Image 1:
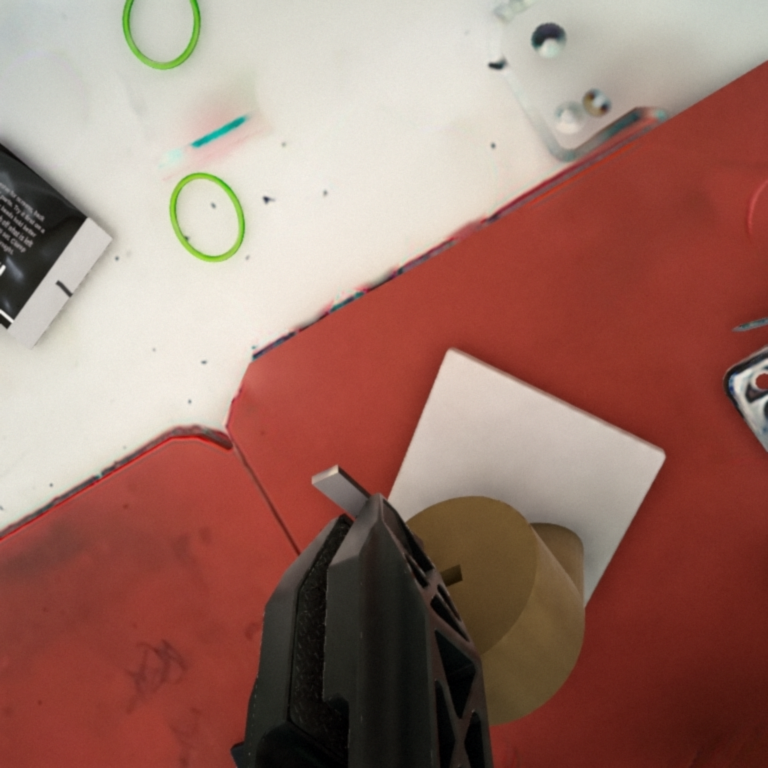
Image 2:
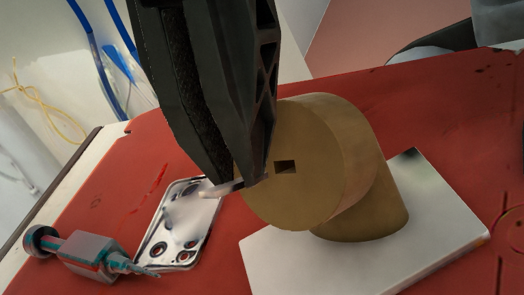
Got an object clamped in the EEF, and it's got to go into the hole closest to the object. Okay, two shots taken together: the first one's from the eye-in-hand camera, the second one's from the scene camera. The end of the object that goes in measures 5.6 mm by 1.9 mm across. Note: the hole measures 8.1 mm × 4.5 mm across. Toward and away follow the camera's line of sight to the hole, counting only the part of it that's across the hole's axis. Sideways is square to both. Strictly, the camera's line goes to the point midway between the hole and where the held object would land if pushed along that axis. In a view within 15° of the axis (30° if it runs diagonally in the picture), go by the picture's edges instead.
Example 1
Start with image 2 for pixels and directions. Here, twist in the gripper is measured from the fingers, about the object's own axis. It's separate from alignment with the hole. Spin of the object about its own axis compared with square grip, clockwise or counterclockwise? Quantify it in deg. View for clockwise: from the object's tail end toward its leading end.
Clockwise, 2°
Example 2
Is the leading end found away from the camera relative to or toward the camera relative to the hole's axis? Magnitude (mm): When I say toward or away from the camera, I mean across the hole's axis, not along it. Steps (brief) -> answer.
Image 2: leading end at (262, 174), hole at (284, 167)
Image 1: leading end at (414, 549), hole at (445, 578)
Let g be the gap along the axis, d the offset away from image 2's camera, and s the offset downward in image 2
s ≈ -0.4 mm
In image 2 it looks 7.2 mm out along the axis: 0.55 g + 0.83 d = 7.2
In image 1 it looks 8.8 mm out along the axis: 0.67 g - 0.16 d + 0.73 s = 8.8
Solving: g = 13.5 mm, d = -0.3 mm
Answer: Toward, 0.3 mm
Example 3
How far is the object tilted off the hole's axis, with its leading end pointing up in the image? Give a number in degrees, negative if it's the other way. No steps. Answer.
-1
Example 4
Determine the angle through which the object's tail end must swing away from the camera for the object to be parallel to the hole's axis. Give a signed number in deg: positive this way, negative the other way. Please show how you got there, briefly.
If it were straight, the object would be seen about 36° from end-on
It's seen about 31° from end-on
Its tail end leans 36 - 31 = 5° toward the camera, so its leading end points away from the camera
Answer: +5
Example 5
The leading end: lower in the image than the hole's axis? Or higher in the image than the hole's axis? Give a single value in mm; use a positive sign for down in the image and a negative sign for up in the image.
-0.4
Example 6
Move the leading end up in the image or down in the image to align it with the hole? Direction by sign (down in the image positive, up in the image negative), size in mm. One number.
+0.4
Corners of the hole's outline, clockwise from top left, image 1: (427, 577), (459, 564), (462, 580), (430, 593)
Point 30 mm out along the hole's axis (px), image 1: (376, 504)
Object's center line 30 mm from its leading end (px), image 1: (329, 476)
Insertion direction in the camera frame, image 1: [0.50, 0.63, 0.59]
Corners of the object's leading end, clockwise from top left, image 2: (256, 171), (268, 170), (269, 177), (256, 177)
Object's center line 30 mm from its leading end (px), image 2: (208, 194)
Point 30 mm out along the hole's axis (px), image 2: (231, 188)
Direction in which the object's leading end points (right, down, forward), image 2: [0.49, -0.14, 0.86]
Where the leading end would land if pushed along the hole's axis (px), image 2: (285, 165)
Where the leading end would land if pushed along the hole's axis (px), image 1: (444, 581)
